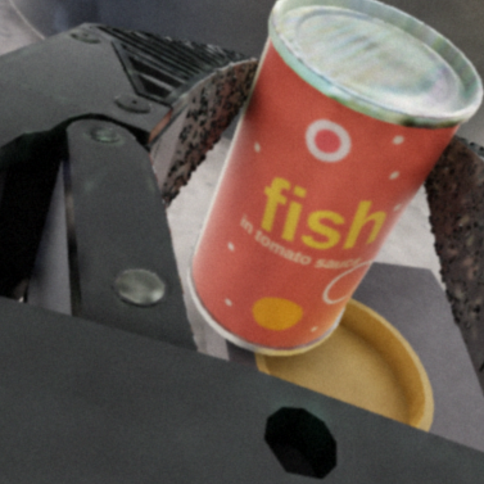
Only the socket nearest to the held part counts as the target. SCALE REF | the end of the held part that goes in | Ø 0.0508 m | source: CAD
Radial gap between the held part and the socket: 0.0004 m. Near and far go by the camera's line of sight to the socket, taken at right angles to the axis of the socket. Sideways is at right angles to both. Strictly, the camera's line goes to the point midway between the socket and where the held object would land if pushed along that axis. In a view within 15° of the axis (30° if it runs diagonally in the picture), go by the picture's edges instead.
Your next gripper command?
Swing the held part's rear end 11.8° away from the camera, pivoting on its lower end. Shift the held part 32 mm right and 7 mm towards the camera. Then guide it straight in.
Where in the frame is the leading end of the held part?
[267, 277]
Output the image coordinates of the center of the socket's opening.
[344, 361]
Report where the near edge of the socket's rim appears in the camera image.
[319, 430]
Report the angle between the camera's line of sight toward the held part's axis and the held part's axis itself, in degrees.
39.6°
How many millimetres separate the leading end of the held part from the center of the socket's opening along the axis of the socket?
7 mm
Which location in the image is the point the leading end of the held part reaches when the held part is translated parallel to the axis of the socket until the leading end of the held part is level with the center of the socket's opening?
[260, 293]
